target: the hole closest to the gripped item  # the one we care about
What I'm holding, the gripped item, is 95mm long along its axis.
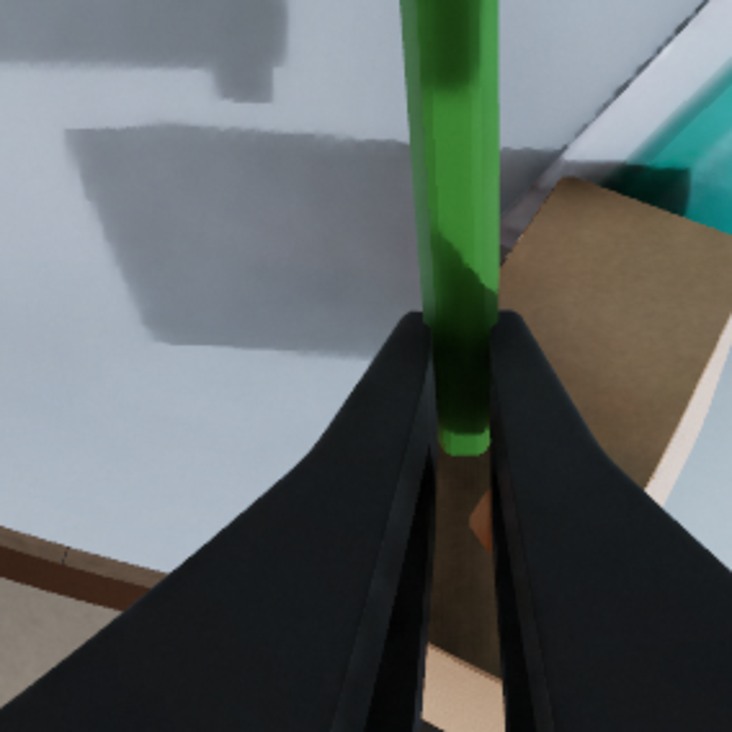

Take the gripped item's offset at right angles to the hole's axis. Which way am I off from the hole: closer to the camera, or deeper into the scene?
Deeper into the scene.
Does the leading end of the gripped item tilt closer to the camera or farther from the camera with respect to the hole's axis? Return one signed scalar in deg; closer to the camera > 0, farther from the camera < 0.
4
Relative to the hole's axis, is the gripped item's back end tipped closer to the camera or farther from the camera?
Farther
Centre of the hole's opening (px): (513, 520)
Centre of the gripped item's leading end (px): (465, 432)
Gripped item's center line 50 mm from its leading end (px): (453, 123)
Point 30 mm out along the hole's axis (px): (519, 408)
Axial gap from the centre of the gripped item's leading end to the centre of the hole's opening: 9.1 mm
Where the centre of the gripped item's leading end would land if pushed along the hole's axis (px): (466, 464)
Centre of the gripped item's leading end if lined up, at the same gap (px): (515, 491)
